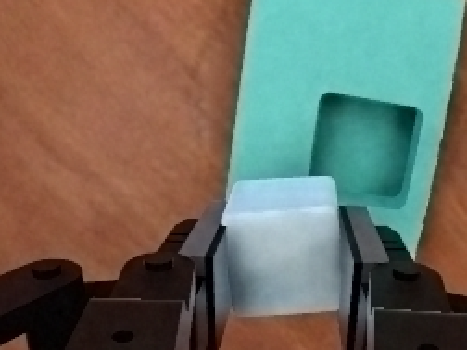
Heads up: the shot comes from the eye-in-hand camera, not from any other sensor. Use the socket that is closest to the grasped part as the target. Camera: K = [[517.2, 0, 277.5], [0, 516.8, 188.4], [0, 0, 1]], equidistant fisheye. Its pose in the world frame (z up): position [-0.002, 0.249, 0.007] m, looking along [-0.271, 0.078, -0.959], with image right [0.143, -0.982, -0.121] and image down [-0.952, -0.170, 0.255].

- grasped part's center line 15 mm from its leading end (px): (286, 250)

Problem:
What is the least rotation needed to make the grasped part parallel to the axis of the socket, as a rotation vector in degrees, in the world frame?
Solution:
[-5, 1, 0]
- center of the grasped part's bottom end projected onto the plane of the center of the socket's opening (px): (296, 200)

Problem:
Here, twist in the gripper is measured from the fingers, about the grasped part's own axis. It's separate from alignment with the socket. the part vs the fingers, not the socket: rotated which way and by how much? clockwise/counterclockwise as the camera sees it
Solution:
counterclockwise, 6°

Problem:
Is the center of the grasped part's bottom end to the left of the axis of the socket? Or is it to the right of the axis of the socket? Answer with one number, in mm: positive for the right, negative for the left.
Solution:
-19.3

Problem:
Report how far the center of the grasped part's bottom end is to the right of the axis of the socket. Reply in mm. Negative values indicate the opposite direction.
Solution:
-19.3

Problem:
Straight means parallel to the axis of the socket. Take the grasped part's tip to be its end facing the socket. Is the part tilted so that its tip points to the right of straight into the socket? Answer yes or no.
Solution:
no

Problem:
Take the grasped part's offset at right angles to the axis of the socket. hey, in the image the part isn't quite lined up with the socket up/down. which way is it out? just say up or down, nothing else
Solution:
down

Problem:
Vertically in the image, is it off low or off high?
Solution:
Low
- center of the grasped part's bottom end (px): (287, 227)
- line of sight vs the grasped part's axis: 21°

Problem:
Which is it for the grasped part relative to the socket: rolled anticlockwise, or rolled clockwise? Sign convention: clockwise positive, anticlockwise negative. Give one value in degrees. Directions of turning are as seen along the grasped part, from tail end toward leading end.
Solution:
-12
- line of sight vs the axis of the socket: 11°

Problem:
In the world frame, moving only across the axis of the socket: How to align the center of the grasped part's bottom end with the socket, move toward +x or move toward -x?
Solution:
+x

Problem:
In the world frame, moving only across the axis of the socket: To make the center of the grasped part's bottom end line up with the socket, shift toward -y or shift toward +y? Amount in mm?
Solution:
17.0 mm -y
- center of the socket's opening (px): (363, 153)

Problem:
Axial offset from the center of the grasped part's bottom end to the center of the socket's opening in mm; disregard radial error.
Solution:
Unclear from nearly end-on: probably 13 to 29 mm. A look from the side would settle it.

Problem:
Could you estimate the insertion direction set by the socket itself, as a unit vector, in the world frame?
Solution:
[0.00, 0.00, -1.00]
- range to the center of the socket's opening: 14.8 cm

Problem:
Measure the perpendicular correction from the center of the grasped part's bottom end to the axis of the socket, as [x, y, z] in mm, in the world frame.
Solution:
[17.5, -17.0, 0.0]
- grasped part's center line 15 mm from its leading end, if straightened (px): (280, 249)
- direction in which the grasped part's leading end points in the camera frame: [0.04, -0.28, 0.96]
